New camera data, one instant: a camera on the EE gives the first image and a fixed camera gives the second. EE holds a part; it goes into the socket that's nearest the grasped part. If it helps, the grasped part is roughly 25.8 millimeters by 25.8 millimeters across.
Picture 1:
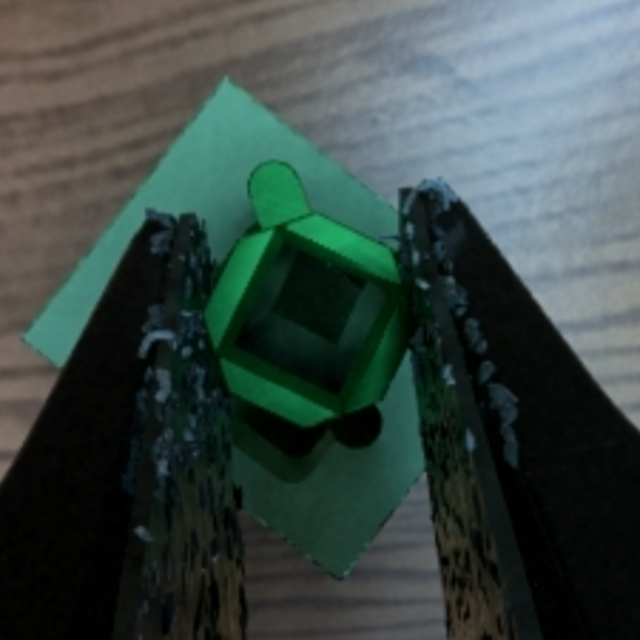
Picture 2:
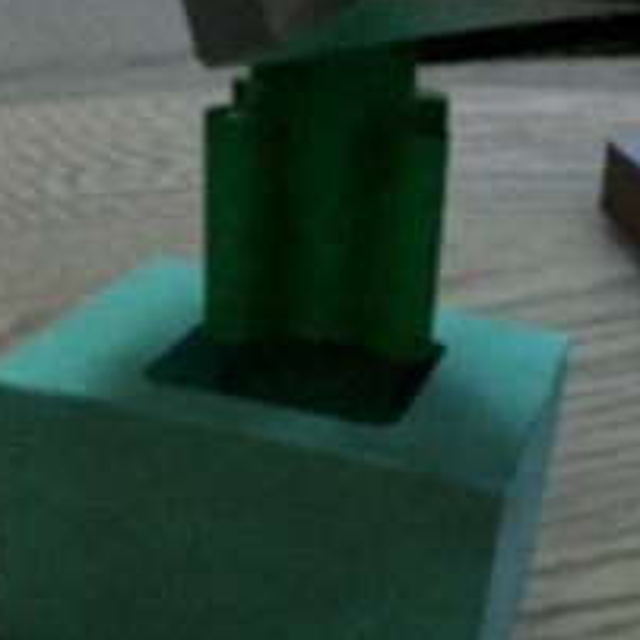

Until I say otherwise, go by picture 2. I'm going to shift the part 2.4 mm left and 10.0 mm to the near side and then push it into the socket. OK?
Not yet. Turn the part 12° clockwise, as seen from its tail end. Then make that move, and slide it straight in.

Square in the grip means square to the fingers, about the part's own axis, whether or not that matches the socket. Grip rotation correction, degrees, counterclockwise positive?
+32°
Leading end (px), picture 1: x=319, y=293
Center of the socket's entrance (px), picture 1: x=278, y=352
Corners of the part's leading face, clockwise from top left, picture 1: x=277, y=171, x=440, y=251, x=361, y=414, x=197, y=336
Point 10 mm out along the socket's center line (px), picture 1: x=274, y=359
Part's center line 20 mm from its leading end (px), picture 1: x=316, y=302
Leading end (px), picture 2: x=324, y=311
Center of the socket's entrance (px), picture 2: x=301, y=357
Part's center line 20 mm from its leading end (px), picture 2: x=332, y=150
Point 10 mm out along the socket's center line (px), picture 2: x=305, y=273
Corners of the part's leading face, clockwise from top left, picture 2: x=234, y=266, x=434, y=289, x=430, y=367, x=198, y=339
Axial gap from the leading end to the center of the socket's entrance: 2.2 mm
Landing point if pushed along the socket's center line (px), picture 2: x=323, y=328
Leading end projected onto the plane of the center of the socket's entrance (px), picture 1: x=319, y=293

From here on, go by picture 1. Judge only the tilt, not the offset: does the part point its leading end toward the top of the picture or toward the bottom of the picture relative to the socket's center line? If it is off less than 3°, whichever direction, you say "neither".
neither
